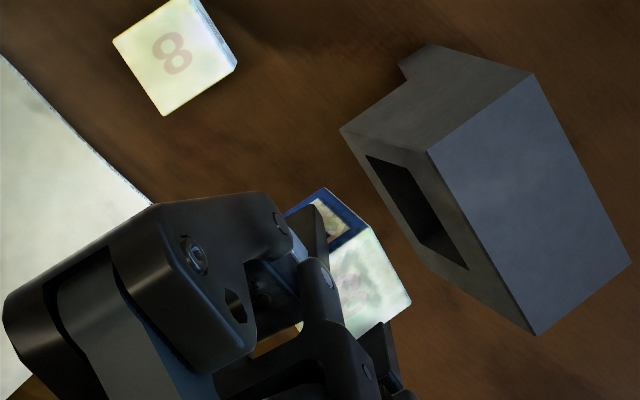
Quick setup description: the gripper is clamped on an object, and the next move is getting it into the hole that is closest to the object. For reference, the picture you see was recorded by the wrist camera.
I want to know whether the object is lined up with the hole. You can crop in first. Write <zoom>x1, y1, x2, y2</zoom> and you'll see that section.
<zoom>270, 100, 520, 350</zoom>
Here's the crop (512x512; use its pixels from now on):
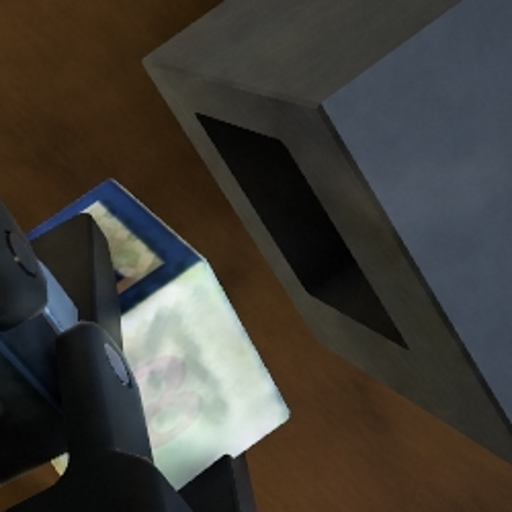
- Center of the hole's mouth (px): [296, 225]
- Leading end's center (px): [200, 292]
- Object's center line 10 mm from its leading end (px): [141, 334]
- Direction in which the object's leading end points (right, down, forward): [0.81, -0.57, 0.13]

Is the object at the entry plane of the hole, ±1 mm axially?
No
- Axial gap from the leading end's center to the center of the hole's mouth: 17.4 mm
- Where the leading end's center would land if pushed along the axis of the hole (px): [299, 219]
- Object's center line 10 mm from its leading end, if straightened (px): [142, 335]

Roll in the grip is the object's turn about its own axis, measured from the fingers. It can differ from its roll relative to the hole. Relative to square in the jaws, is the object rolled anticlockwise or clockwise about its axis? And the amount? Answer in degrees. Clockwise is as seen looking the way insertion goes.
Clockwise, 10°

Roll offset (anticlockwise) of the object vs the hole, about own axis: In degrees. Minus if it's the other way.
-14

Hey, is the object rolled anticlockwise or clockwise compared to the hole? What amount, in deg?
Clockwise, 14°

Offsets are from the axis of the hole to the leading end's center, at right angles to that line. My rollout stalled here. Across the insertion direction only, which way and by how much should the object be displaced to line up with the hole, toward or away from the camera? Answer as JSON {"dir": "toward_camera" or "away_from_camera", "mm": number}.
{"dir": "away_from_camera", "mm": 3.9}
